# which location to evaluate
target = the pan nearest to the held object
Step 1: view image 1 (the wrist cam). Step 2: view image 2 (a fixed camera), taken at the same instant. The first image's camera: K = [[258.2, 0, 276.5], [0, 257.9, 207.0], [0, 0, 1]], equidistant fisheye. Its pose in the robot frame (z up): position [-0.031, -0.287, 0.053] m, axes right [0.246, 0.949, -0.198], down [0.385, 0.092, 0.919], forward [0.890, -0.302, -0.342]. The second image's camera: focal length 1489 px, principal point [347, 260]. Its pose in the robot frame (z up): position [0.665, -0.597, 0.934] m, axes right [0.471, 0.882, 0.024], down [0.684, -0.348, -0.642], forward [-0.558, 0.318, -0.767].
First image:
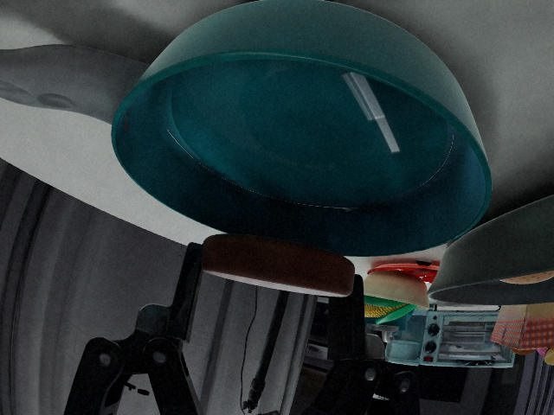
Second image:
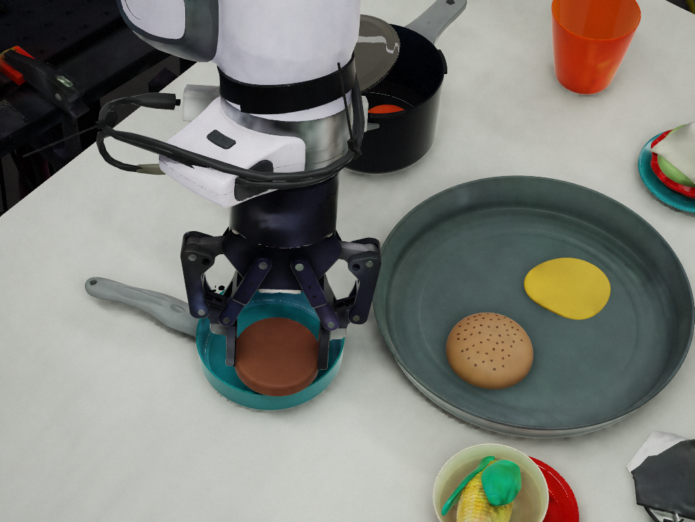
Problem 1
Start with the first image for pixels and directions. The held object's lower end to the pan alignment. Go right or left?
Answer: right

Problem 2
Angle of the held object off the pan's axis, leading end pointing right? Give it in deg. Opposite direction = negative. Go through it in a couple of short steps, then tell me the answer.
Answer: Leading end at [280, 255]
10 mm back along its center line: [276, 278]
If it were straight, that would be at [275, 278]
The difference has a component of 0.5 px right
At about 2.41 px/mm, that's 0.5 / 2.41 = 0.2 mm
Its rear end leans asin(0.2 / 10) = 1° that way, so its leading end points left
So: -1

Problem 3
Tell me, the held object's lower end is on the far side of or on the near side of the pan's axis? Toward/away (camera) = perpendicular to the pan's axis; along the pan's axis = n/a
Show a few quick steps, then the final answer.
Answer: The first image: leading end at [280, 255], pan at [291, 212]
The second image: leading end at [277, 361], pan at [270, 333]
Let g be the gap along the axis, d the offset away from the first image's camera, and s the offset to the right in the first image
s ≈ -0.8 mm
In the first image it looks 18.5 mm out along the axis: 0.94 g + 0.33 d = 18.5
In the second image it looks -20.8 mm out along the axis: 0.6 g - 0.79 d + 0.13 s = -20.8
Solving: g = 8.3 mm, d = 32.5 mm
So: far side
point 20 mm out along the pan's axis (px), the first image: [278, 276]
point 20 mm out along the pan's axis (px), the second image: [270, 317]
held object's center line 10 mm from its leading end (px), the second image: [277, 353]
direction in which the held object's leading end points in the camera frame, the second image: [-0.05, 0.64, 0.77]
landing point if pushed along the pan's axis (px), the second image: [277, 368]
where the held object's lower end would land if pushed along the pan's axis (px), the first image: [284, 236]
